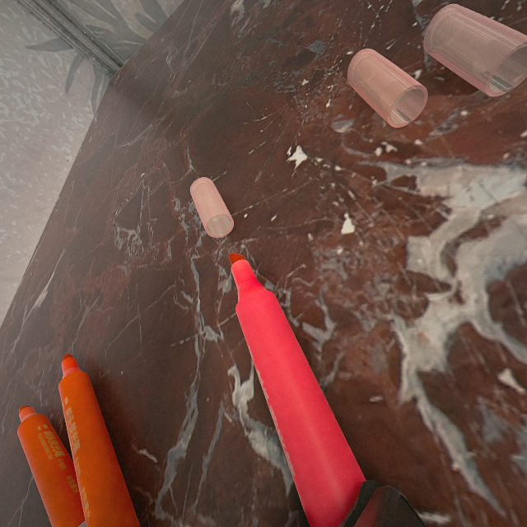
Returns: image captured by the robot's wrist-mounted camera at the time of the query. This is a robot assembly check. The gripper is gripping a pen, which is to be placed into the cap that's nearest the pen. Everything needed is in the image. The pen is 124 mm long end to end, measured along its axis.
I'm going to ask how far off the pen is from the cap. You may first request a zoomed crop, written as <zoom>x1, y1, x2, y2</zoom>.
<zoom>170, 180, 320, 330</zoom>
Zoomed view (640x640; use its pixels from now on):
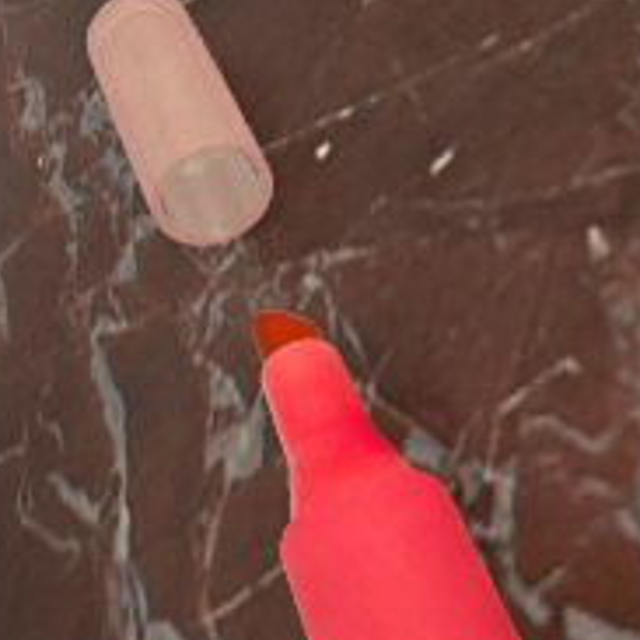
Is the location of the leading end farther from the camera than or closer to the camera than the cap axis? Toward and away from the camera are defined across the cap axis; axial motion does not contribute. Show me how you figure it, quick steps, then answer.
Leading end at (279, 319), cap at (213, 196)
Gap along the axis ≈ 26.2 mm
Pushed straight in, it lands at (207, 162)
Its miss has a component of 33.1 px closer to the camera
Scale that way ≈ 7.03 px/mm
Offset = 33.1 / 7.03 = 4.7 mm
Final answer: closer
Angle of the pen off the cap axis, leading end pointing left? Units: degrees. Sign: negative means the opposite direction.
-2
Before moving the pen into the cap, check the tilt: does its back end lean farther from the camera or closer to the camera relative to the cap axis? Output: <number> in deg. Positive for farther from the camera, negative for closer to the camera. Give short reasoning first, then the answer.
Leading end at (279, 319)
30 mm back along its center line: (380, 564)
If it were straight, that would be at (393, 566)
The difference has a component of 6.6 px closer to the camera
At about 6.37 px/mm, that's 6.6 / 6.37 = 1.0 mm
Its back end leans asin(1.0 / 30) = 2° that way, so its leading end points farther from the camera
Final answer: -2
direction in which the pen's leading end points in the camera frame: [-0.34, -0.67, 0.66]
